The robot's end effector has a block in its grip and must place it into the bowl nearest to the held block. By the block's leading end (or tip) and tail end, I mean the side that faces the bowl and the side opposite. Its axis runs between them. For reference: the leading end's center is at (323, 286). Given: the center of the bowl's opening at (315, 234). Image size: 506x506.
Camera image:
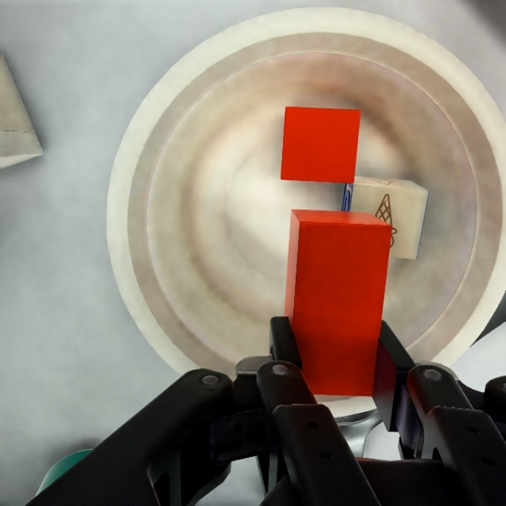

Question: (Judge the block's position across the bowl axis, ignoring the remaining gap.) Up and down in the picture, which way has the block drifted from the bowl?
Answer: Down
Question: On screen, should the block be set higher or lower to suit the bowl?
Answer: higher
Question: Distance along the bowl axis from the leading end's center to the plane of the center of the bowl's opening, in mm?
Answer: Can't tell exactly from nearly end-on: probably 0 to 7 mm. A look from the side would settle it.
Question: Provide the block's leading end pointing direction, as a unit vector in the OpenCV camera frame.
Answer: [-0.02, -0.23, 0.97]
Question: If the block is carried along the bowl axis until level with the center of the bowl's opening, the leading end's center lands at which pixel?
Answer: (323, 286)
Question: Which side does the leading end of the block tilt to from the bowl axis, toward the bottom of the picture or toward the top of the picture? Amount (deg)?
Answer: 0°
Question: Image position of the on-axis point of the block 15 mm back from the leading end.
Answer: (330, 299)
